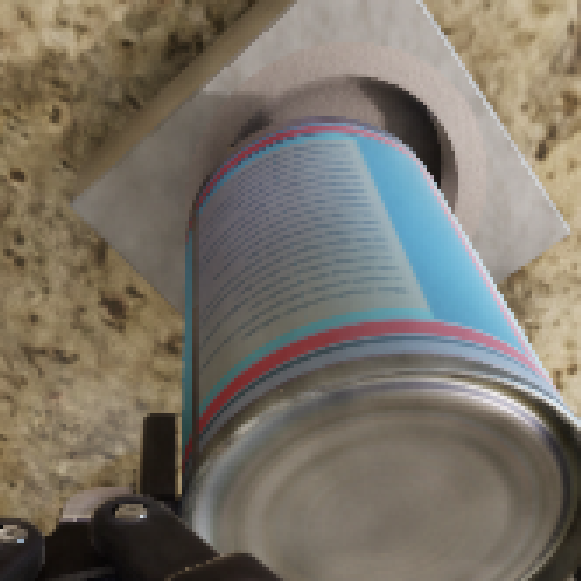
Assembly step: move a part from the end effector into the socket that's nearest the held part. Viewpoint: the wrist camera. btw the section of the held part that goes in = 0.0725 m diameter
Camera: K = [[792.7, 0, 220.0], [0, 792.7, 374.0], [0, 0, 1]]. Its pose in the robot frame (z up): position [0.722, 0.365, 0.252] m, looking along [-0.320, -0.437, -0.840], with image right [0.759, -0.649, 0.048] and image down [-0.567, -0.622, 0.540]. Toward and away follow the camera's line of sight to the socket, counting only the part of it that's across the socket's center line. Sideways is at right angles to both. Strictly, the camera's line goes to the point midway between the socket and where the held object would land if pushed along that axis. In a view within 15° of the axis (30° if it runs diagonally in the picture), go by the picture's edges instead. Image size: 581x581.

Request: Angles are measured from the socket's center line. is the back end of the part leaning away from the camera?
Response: yes

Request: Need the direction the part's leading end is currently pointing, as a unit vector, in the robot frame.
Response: [0.07, 0.04, -1.00]

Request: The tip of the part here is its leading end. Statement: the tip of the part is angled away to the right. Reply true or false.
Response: true

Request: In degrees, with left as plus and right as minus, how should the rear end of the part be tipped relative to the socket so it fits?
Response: -3°

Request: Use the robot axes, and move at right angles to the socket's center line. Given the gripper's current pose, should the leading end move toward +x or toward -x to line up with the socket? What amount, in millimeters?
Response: 10.0 mm +x

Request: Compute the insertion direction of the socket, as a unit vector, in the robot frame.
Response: [0.00, 0.00, -1.00]

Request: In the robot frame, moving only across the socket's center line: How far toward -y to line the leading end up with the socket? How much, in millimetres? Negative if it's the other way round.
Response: 3.5
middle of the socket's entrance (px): [336, 202]
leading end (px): [312, 237]
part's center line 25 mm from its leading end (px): [323, 281]
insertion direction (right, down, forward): [-0.05, -0.54, 0.84]
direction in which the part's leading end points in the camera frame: [-0.03, -0.60, 0.80]

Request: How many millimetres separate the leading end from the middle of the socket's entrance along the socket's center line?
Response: Can't tell exactly at this size: roughly 5 to 31 mm. A closer look would settle it.
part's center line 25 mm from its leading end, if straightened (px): [326, 275]
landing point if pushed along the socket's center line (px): [303, 215]
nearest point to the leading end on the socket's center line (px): [347, 224]
